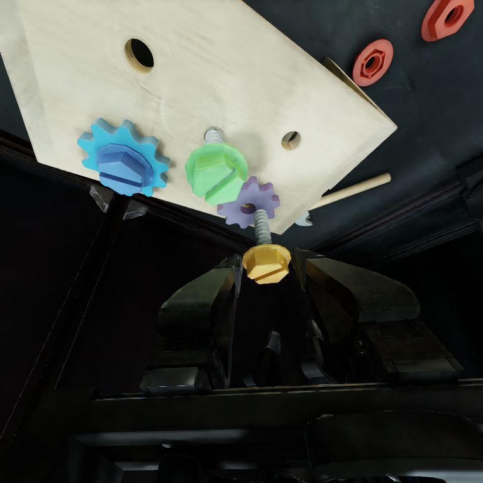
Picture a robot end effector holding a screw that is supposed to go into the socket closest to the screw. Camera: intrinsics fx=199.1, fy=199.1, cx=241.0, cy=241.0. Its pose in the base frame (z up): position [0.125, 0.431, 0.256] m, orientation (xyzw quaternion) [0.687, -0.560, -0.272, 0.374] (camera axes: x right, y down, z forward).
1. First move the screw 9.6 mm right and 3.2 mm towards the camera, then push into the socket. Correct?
Not yet. That move goes the wrong way. Tilt the screw's tail end 6° away from the camera, pivoting on its leading end. Shift the screw 9.6 mm left and 3.2 mm towards the camera. Then guide it straight in.

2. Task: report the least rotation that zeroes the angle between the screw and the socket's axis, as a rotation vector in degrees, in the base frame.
[3, -5, 0]

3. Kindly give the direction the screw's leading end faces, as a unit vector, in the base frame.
[-0.09, -0.05, -0.99]

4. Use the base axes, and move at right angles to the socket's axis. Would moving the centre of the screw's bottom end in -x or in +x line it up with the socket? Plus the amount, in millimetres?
-x, 0.3 mm

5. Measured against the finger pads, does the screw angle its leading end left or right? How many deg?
0°

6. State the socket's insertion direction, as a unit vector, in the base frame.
[0.00, 0.00, -1.00]

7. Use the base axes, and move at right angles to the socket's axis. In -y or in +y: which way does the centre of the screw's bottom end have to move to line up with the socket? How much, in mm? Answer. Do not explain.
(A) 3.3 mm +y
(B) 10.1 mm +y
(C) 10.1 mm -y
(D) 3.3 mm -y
B

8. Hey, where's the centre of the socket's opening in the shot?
[248, 209]

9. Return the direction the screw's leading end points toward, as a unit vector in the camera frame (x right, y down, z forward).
[-0.02, -0.76, 0.65]

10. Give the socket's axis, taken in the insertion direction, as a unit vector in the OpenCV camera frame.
[-0.04, -0.82, 0.57]

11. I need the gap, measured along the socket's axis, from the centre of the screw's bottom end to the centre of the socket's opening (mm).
4.0 mm

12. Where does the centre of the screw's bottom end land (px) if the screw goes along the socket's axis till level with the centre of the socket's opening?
[259, 210]
